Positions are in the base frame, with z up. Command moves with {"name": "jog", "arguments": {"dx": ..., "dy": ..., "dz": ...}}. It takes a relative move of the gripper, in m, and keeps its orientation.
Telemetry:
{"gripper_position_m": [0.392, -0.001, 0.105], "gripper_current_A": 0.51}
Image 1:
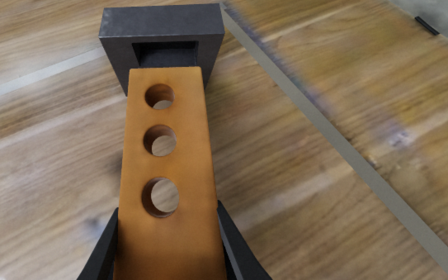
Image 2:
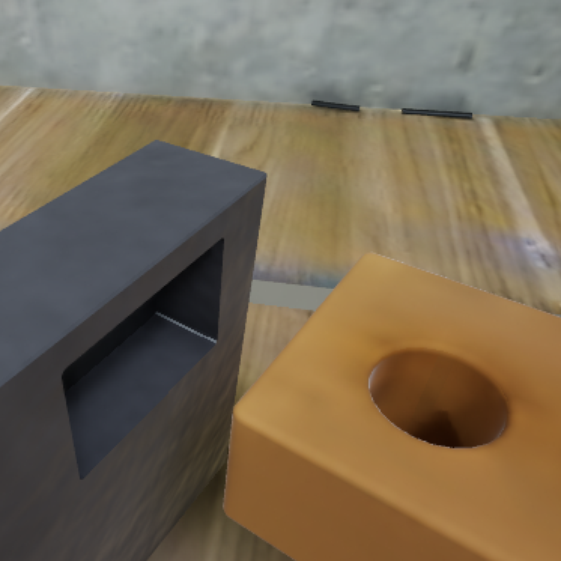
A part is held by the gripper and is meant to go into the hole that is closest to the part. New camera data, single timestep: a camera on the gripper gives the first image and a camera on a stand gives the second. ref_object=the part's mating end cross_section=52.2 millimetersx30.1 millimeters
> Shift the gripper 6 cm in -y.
{"name": "jog", "arguments": {"dx": 0.000, "dy": -0.060, "dz": 0.000}}
